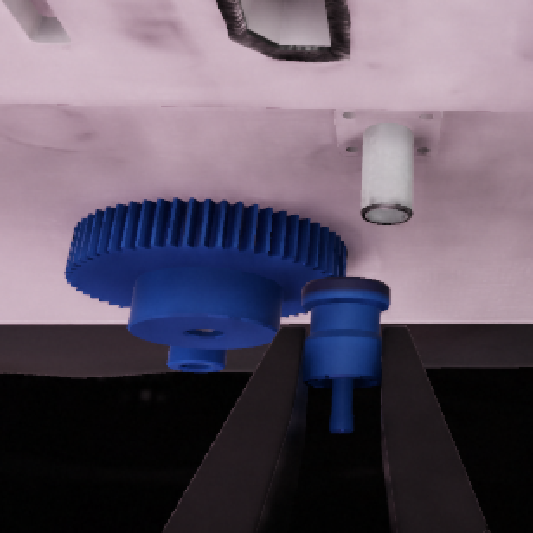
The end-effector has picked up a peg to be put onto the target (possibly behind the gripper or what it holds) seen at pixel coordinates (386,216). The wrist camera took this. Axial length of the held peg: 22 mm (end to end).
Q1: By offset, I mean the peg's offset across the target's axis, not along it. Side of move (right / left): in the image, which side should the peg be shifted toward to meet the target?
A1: Right
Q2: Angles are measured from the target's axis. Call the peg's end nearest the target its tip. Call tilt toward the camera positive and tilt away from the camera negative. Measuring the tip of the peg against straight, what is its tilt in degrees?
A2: +2°
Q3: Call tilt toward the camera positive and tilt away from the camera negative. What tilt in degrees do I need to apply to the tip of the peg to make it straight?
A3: -2°
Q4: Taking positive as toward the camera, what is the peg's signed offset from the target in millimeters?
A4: -8 mm
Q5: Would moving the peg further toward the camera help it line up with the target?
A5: Yes
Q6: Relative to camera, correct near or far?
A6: Near
